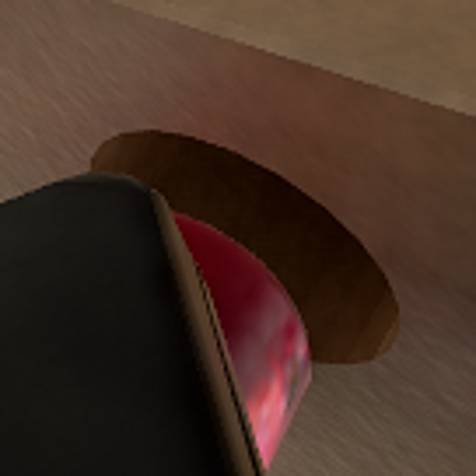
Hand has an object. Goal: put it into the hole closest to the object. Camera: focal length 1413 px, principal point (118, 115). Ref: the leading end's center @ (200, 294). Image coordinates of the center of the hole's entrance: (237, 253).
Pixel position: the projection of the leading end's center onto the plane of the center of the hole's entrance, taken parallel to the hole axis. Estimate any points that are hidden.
(228, 250)
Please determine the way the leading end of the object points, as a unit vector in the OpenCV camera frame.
[0.53, -0.60, 0.60]
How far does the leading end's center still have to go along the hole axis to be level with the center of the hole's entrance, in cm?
0.29 cm
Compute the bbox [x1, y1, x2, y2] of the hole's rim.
[89, 129, 400, 365]
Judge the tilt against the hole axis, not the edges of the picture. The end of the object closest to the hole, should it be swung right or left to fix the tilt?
It should be swung left.
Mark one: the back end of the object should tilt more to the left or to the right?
right
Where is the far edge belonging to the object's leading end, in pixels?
(161, 353)
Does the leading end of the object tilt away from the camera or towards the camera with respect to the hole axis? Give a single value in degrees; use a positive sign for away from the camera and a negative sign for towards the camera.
+9
